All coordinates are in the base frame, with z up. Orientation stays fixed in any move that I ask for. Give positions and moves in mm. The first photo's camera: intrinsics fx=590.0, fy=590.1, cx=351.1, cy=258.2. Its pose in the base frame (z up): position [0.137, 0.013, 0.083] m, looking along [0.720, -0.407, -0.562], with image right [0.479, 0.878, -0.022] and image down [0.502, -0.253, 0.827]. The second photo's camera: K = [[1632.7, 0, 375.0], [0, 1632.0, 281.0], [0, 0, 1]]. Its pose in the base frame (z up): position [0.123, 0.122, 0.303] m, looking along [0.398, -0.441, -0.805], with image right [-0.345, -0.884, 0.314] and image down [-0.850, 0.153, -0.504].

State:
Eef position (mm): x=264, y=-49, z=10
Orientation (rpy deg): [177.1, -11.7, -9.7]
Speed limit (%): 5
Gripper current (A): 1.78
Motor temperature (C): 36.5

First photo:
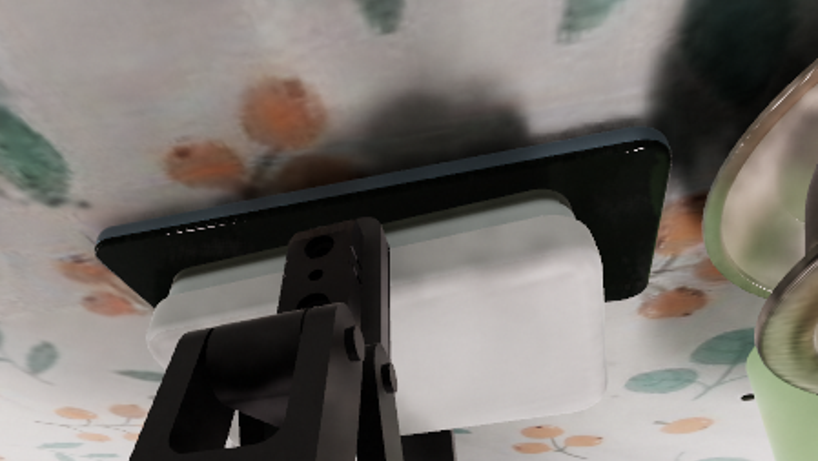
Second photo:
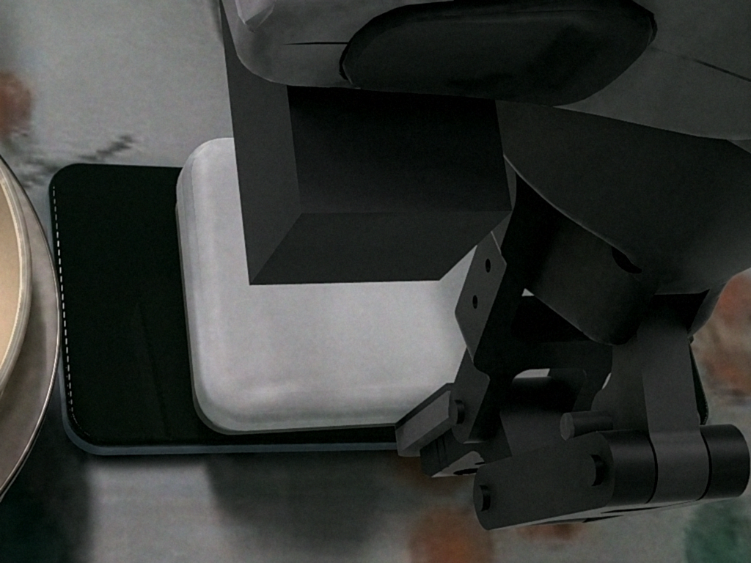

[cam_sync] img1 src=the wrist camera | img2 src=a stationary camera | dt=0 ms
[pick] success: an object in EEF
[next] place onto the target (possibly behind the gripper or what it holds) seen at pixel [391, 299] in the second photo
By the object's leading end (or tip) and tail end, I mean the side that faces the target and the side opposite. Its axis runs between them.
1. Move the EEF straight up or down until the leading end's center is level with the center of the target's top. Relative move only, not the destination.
x=0, y=0, z=-18

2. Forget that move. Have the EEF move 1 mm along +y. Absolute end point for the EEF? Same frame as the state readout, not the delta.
x=264, y=-48, z=10
